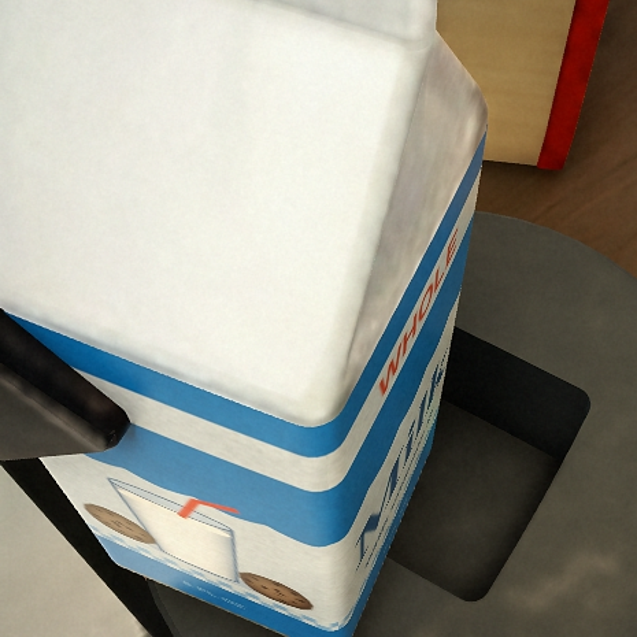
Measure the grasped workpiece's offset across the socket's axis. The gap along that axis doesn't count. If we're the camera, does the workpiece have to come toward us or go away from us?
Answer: away from us

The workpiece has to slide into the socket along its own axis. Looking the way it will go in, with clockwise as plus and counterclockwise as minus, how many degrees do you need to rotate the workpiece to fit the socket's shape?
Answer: +10°

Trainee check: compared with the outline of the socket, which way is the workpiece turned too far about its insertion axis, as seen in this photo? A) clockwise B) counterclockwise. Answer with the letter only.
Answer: B

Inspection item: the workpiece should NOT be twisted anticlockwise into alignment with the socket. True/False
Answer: True

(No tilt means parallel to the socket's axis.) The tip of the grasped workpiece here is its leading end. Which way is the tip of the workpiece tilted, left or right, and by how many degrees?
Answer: Left, 6 degrees

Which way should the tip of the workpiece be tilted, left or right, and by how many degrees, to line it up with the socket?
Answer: Right, 6 degrees

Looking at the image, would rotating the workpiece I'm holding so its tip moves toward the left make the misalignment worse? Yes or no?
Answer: Yes

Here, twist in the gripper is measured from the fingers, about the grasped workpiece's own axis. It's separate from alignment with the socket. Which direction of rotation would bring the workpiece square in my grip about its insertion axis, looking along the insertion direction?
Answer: Counterclockwise

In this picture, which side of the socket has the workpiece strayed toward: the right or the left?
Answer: It has strayed toward the left.
